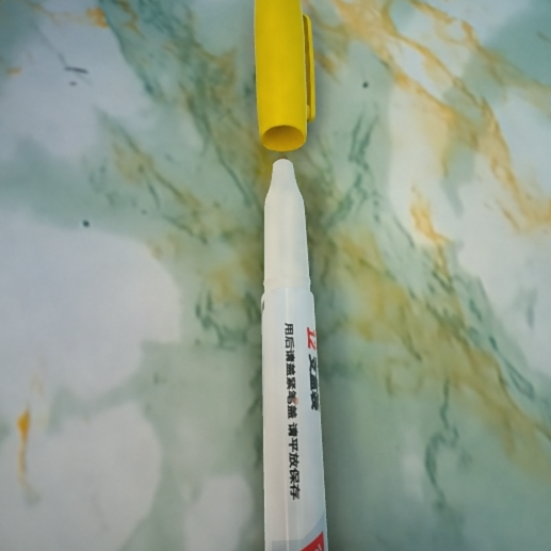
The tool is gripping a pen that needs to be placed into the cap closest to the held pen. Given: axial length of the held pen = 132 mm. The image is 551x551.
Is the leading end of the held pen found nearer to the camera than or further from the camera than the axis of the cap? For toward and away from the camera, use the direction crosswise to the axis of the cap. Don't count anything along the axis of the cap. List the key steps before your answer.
Leading end at [282, 154], cap at [283, 138]
Gap along the axis ≈ 8.5 mm
Pushed straight in, it lands at [281, 121]
Its miss has a component of 17.1 px nearer to the camera
Scale that way ≈ 2.8 px/mm
Offset = 17.1 / 2.8 = 6.1 mm
Answer: nearer
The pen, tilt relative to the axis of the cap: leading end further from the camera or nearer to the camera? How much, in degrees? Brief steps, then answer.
Leading end at [282, 154]
50 mm back along its center line: [290, 385]
If it were straight, that would be at [291, 386]
The difference has a component of 1.0 px nearer to the camera
At about 1.26 px/mm, that's 1.0 / 1.26 = 0.8 mm
Its back end leans asin(0.8 / 50) = 1° that way, so its leading end points further from the camera
Answer: further, 1°
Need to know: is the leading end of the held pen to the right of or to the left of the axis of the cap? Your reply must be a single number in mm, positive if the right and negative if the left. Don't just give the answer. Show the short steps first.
Leading end at [282, 154], cap at [283, 138]
Gap along the axis ≈ 8.5 mm
Pushed straight in, it lands at [281, 121]
Its miss has a component of 1.3 px to the left
Scale that way ≈ 4.49 px/mm
Offset = 1.3 / 4.49 = 0.3 mm
Answer: -0.3
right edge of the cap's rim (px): [303, 138]
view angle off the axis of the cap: 54°
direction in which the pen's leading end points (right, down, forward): [-0.04, -0.92, 0.38]
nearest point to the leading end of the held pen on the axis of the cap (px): [284, 170]
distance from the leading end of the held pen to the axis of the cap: 6.1 mm
